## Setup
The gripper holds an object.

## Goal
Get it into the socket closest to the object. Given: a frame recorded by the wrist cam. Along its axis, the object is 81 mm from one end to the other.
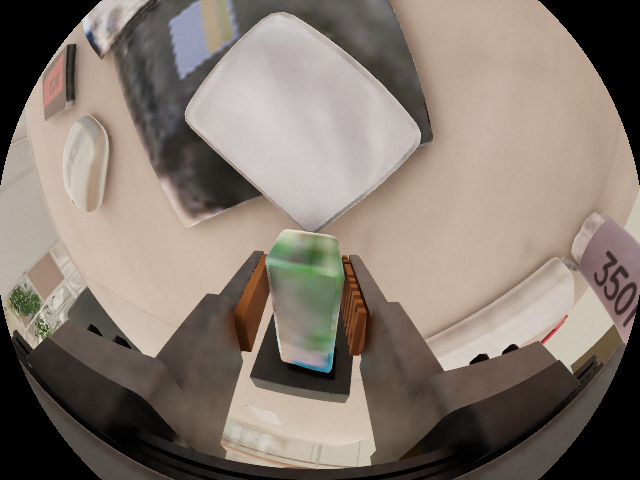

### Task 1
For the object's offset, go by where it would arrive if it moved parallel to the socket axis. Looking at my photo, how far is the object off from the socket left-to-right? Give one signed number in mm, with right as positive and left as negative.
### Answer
-3.1 mm
